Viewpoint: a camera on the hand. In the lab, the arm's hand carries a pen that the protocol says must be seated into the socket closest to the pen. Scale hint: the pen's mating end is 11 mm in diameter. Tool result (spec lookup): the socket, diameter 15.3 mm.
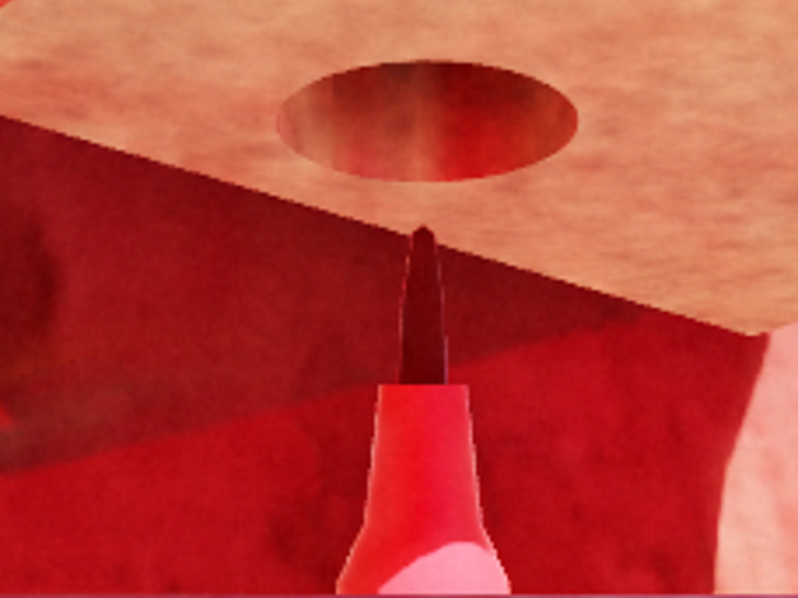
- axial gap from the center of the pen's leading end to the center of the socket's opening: 5.1 mm
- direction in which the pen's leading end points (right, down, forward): [0.00, -0.99, -0.13]
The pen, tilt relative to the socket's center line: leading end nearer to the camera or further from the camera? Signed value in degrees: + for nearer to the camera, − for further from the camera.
15
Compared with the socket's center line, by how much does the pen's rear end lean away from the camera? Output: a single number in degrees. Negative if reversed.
15
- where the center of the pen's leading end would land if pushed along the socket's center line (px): [421, 126]
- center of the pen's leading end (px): [423, 223]
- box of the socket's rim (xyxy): [276, 60, 579, 182]
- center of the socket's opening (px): [427, 126]
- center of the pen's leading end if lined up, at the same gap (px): [428, 223]
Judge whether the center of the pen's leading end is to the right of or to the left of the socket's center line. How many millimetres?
left, 0.3 mm
